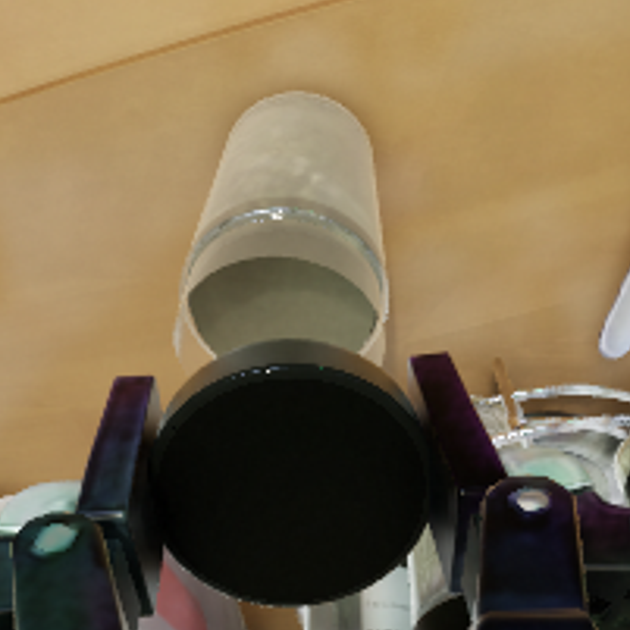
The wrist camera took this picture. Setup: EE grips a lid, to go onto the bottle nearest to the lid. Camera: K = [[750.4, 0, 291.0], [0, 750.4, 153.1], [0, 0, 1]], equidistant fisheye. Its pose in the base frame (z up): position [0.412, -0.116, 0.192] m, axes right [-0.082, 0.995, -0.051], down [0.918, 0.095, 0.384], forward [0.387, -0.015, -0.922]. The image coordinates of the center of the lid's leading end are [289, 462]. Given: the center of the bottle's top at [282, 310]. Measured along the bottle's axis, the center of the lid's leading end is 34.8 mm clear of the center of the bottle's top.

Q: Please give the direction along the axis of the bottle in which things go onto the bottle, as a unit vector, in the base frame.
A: [0.00, 0.00, -1.00]
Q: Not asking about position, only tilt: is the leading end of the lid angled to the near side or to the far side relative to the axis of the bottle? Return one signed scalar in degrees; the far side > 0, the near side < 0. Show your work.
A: If it were straight, the lid would be seen about 46° from end-on
It's seen about 28° from end-on
Its rear end leans 46 - 28 = 18° to the near side, so its leading end points to the far side
Answer: 18
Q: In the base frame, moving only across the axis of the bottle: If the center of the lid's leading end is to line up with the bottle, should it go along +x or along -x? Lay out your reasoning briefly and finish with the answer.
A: Move right ≈ -3.8 mm, along [-0.01, 1.00, 0.00]
Move to the far side ≈ -7.1 mm, along [1.00, 0.01, 0.00]
x: -3.8 × -0.01 + -7.1 × 1.0 = -7.1 mm
Answer: -x
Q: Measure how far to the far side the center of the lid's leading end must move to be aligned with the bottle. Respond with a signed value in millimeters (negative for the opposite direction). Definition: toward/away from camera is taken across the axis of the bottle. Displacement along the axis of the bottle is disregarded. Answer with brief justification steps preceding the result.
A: Leading end at [289, 462], bottle at [282, 310]
Gap along the axis ≈ 34.8 mm
Pushed straight on, it lands at [298, 340]
Its miss has a component of 28.2 px to the far side
Scale that way ≈ 3.98 px/mm
Offset = 28.2 / 3.98 = 7.1 mm
Answer: -7.1
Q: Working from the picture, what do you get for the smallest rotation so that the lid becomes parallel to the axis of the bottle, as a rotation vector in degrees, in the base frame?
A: [2, 18, 0]
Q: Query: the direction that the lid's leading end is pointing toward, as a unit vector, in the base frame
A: [0.31, -0.04, -0.95]
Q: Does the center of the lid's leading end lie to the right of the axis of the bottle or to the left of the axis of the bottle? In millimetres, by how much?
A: 3.8 mm right
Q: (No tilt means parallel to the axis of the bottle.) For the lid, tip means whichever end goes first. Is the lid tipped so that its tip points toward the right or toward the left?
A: Its tip points toward the left.
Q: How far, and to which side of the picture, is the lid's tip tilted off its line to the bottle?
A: 3° to the left
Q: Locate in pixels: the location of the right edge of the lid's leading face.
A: [422, 468]
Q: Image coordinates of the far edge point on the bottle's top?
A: [276, 381]
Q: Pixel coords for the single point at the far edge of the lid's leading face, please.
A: [281, 568]
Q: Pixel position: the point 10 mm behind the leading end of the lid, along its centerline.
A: [290, 492]
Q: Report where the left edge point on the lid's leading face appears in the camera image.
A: [155, 450]
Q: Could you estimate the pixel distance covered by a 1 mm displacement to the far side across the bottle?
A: 4.1
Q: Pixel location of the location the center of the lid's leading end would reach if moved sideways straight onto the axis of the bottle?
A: [269, 431]
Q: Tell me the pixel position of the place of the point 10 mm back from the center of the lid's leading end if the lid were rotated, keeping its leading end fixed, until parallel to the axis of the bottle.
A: [286, 507]
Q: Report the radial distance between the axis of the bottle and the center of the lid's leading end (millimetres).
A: 8.1
